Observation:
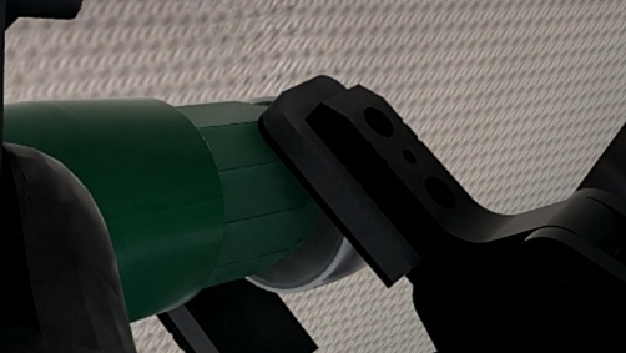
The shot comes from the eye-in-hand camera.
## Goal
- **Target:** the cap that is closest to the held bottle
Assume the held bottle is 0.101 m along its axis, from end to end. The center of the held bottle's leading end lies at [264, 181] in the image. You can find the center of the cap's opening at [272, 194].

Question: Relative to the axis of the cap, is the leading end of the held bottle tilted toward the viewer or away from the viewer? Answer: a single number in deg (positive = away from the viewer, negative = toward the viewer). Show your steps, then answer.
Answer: Leading end at [264, 181]
30 mm back along its center line: [153, 201]
If it were straight, that would be at [153, 202]
The difference has a component of 0.4 px toward the viewer
At about 3.88 px/mm, that's 0.4 / 3.88 = 0.1 mm
Its back end leans asin(0.1 / 30) = 0° that way
Answer: 0
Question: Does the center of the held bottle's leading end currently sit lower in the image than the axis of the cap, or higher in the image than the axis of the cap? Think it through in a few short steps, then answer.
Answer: Leading end at [264, 181], cap at [272, 194]
Gap along the axis ≈ 1.7 mm
Pushed straight in, it lands at [270, 180]
Its miss has a component of 14.7 px toward the top of the picture
Scale that way ≈ 5.16 px/mm
Offset = 14.7 / 5.16 = 2.8 mm
Answer: higher
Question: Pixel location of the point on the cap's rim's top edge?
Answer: [255, 108]
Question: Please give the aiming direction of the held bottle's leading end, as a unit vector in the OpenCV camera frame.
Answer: [0.67, 0.00, 0.74]
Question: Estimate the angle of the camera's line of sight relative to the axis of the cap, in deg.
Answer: 41 degrees
